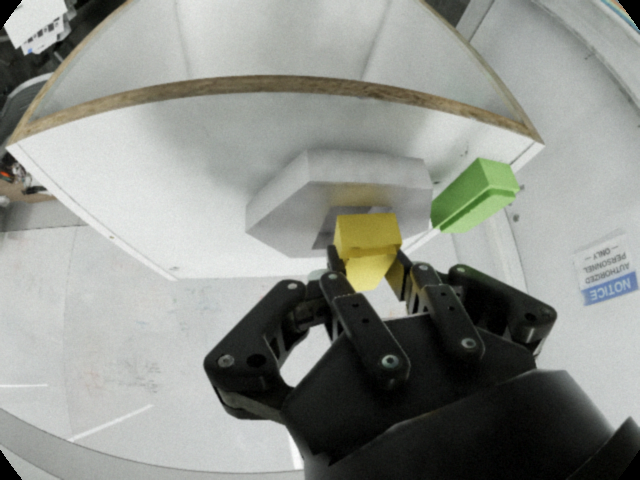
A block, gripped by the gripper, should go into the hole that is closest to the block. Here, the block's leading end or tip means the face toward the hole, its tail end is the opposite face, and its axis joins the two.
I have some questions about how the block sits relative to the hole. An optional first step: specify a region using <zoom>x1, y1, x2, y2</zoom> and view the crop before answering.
<zoom>260, 150, 440, 330</zoom>
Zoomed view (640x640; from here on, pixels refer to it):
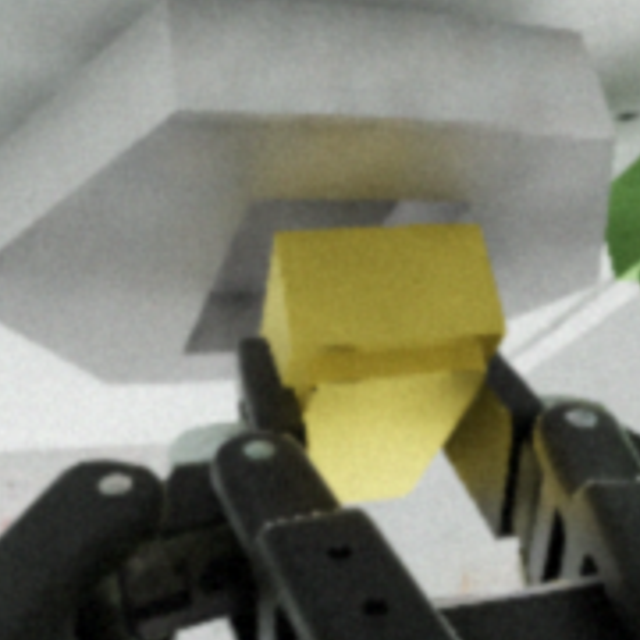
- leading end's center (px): (348, 327)
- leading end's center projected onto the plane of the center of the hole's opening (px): (341, 283)
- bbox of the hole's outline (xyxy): [181, 198, 473, 354]
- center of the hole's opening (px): (307, 289)
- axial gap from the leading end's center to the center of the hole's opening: 8.5 mm
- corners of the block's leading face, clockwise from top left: (274, 231), (479, 221), (399, 393), (249, 405)

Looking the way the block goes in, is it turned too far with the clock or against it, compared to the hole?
Against it

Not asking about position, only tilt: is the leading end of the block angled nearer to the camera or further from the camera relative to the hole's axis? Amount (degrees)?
further, 8 deg

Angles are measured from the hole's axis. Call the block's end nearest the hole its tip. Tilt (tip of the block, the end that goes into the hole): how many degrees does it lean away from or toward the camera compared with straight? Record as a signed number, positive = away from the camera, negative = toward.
8°

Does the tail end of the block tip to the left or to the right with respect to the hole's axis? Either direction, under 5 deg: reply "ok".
ok
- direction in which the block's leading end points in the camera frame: [-0.09, -0.88, 0.48]
